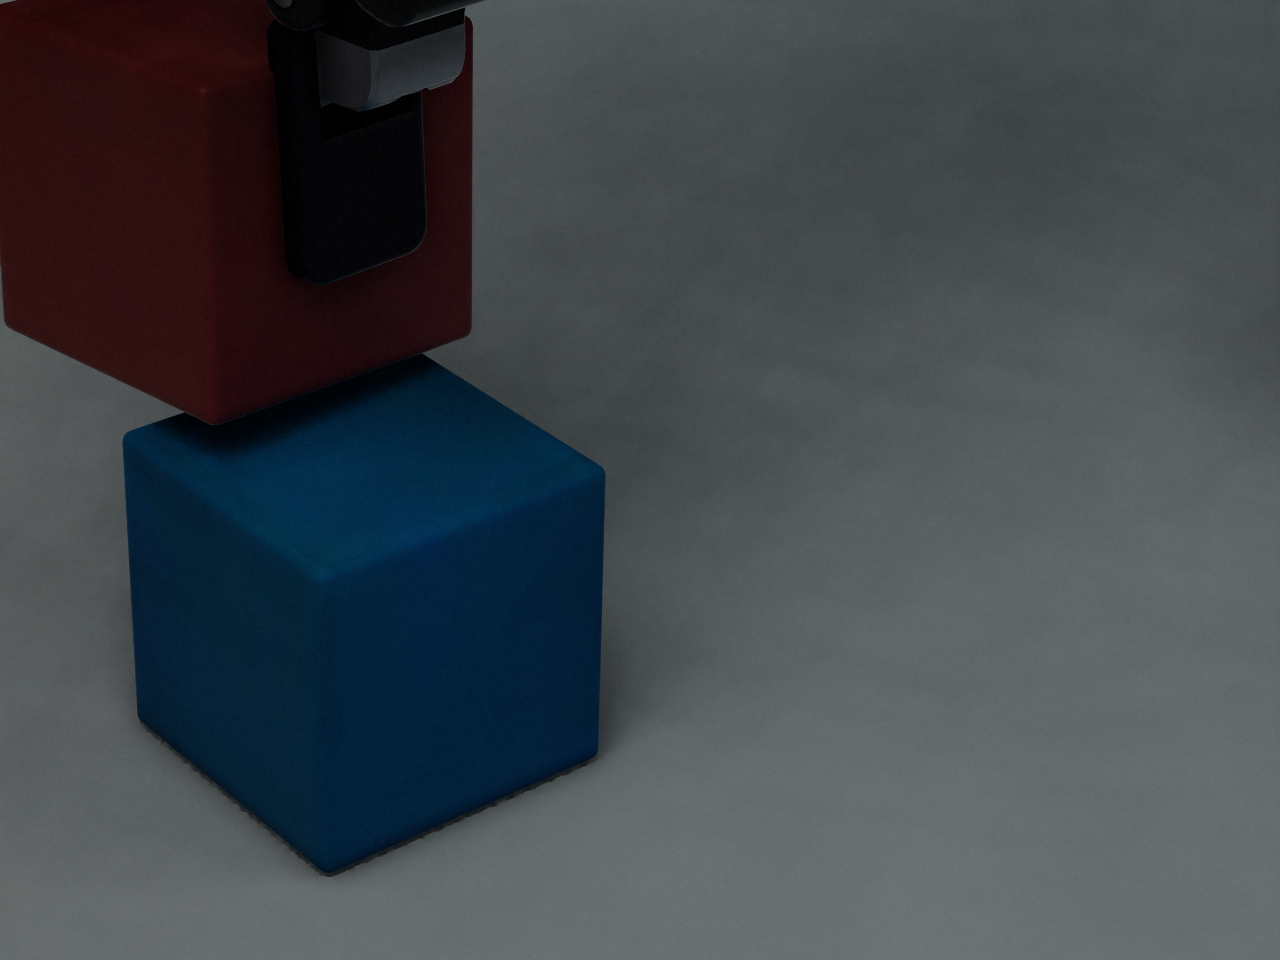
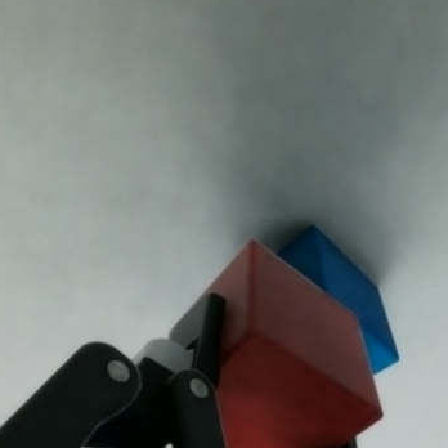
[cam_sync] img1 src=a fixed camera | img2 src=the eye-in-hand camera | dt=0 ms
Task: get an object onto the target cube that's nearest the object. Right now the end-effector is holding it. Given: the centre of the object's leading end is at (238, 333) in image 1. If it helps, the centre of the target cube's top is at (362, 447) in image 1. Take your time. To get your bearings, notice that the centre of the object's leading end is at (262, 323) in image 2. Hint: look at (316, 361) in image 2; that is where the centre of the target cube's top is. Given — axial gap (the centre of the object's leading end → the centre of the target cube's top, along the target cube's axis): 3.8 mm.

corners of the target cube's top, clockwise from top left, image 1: (116, 429), (401, 334), (611, 466), (318, 576)
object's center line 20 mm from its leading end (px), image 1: (234, 205)
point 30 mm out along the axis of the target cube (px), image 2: (325, 421)
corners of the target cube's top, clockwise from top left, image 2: (230, 362), (325, 293), (402, 361), (309, 414)
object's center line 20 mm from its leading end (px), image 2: (263, 359)
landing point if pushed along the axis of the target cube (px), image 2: (262, 316)
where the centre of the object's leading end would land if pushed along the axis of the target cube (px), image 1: (239, 356)
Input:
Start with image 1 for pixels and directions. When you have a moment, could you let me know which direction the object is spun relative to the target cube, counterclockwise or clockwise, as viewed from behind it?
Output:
Counterclockwise
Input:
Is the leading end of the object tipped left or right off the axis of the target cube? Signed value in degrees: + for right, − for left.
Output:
-0.2
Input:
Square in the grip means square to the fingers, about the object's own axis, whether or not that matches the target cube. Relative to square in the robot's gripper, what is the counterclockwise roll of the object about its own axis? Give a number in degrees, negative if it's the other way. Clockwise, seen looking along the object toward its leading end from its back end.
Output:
+2.3
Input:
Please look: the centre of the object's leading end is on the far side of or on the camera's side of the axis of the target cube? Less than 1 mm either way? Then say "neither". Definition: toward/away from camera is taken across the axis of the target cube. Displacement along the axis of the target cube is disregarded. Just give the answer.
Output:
far side
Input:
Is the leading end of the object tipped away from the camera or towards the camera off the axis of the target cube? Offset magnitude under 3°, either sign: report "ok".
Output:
towards
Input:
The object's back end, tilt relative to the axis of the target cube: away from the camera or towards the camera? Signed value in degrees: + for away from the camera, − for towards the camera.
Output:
+4.6
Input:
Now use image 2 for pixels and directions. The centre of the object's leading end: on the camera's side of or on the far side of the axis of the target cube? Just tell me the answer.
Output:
camera's side
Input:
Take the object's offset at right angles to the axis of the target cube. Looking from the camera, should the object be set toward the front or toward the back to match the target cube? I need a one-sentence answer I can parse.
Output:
It should be set toward the back.
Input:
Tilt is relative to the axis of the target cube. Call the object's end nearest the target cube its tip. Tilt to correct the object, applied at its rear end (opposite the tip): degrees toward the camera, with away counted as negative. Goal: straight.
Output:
-4.6°
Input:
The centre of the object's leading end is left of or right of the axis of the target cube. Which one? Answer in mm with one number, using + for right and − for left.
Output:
-19.5
